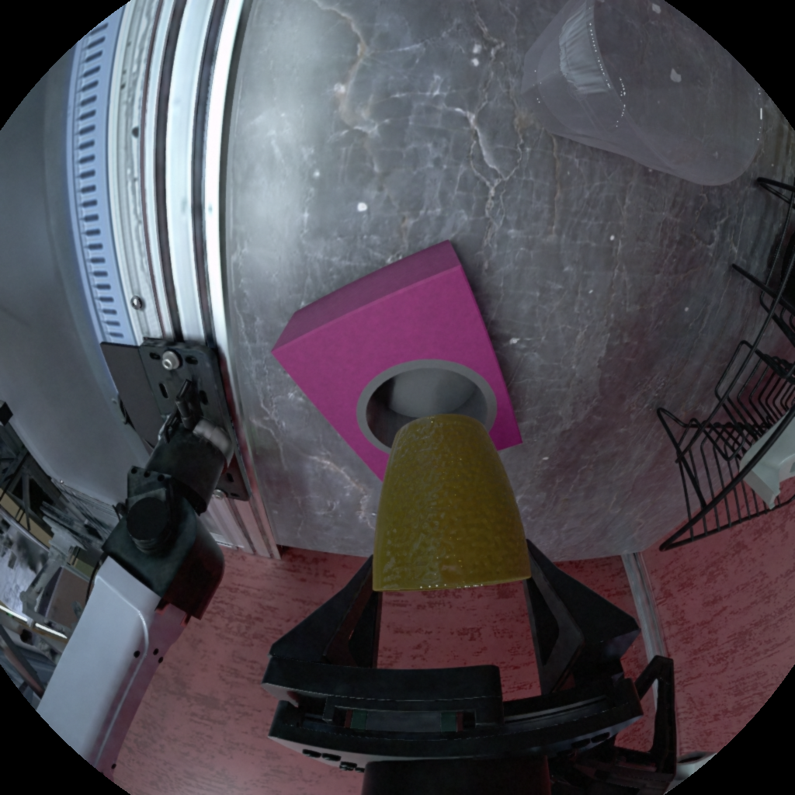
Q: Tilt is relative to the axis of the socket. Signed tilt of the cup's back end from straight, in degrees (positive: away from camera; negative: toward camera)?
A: +15°

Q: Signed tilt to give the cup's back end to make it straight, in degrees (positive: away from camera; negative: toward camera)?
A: -15°

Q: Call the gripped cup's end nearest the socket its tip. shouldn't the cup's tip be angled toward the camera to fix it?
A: no

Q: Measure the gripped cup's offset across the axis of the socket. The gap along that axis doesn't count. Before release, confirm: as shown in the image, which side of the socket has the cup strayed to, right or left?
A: Right

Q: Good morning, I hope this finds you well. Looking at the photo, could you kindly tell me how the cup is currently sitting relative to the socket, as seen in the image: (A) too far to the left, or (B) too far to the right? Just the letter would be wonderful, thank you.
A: B
